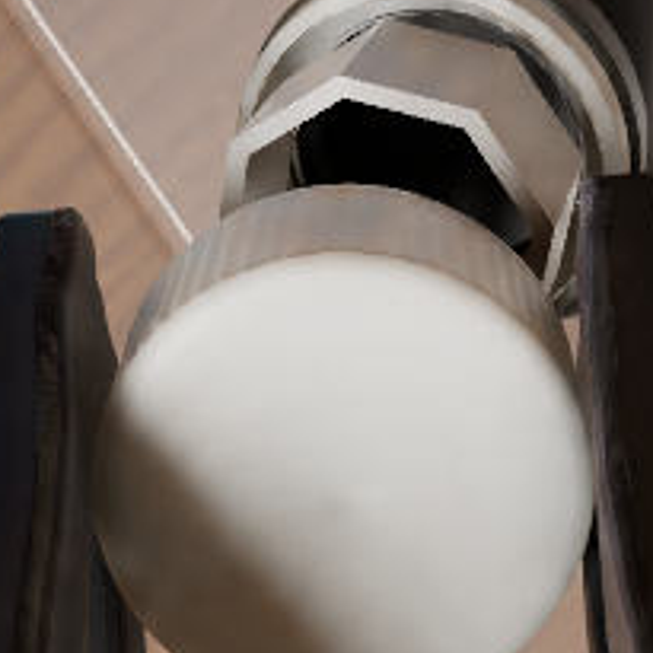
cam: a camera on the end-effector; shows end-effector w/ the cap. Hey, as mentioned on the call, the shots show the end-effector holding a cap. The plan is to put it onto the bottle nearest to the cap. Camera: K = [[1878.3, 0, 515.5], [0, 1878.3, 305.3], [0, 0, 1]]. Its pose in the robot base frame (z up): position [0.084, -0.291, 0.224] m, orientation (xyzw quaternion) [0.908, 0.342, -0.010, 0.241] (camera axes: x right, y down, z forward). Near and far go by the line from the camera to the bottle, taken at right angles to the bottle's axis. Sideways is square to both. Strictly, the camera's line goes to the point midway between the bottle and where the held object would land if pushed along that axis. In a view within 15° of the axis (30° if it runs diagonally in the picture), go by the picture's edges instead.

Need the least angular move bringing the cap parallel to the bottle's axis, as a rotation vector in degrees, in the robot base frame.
[17, -5, 0]
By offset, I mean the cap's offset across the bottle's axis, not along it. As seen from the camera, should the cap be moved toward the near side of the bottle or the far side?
near
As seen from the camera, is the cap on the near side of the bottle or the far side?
far
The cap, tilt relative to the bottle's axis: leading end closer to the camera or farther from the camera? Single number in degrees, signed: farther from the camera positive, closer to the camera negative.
15.4
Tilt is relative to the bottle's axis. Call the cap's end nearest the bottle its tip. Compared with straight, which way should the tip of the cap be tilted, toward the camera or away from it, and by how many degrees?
Toward the camera, 15.4°
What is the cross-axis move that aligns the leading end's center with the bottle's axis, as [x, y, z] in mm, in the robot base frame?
[-4.5, 5.5, 0.0]
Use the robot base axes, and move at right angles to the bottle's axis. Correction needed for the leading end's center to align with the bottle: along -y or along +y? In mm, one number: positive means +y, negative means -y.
5.5
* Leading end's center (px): (349, 405)
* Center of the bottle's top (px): (380, 247)
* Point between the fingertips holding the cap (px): (333, 254)
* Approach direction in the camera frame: [0.18, -0.43, 0.88]
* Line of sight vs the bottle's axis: 28.3°
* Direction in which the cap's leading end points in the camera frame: [-0.07, -0.29, 0.96]
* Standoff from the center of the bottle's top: 9.3 mm
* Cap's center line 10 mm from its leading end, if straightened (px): (306, 484)
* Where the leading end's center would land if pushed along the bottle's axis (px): (384, 341)
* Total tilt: 17.4°
